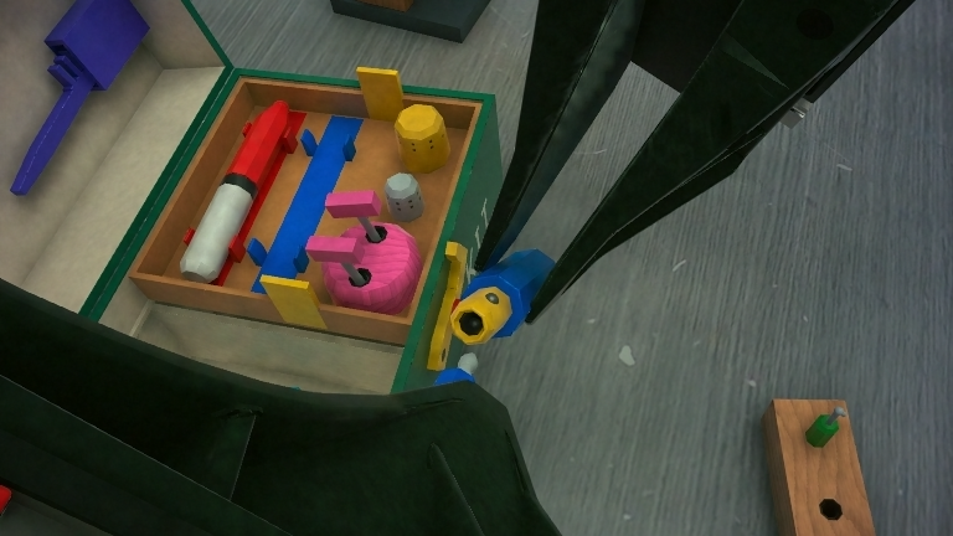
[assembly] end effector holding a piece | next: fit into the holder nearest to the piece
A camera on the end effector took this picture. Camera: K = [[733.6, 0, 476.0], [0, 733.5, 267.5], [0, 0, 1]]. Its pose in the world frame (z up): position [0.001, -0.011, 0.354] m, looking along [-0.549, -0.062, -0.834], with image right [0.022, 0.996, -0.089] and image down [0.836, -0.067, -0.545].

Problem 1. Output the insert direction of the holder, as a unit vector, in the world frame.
[-0.69, 0.28, -0.67]
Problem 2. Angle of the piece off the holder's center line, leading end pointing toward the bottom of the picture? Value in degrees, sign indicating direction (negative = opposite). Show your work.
Leading end at [472, 355]
10 mm back along its center line: [463, 373]
If it were straight, that would be at [457, 370]
The difference has a component of 2.3 px toward the bottom of the picture
At about 4.14 px/mm, that's 2.3 / 4.14 = 0.6 mm
Its rear end leans asin(0.6 / 10) = 3° that way, so its leading end points toward the top of the picture
Answer: -3
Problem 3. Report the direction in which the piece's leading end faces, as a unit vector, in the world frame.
[-0.75, 0.16, -0.64]
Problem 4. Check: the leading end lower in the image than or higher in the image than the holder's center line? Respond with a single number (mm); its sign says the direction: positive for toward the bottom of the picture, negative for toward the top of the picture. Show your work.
Leading end at [472, 355], holder at [469, 325]
Gap along the axis ≈ 5.4 mm
Pushed straight in, it lands at [479, 348]
Its miss has a component of 22.2 px toward the bottom of the picture
Scale that way ≈ 3.86 px/mm
Offset = 22.2 / 3.86 = 5.8 mm
Answer: 5.8
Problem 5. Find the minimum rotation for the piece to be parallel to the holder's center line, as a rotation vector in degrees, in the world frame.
[4, -4, -6]
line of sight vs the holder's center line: 26 degrees
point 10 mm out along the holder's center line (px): [454, 337]
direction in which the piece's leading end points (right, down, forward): [0.20, -0.29, 0.94]
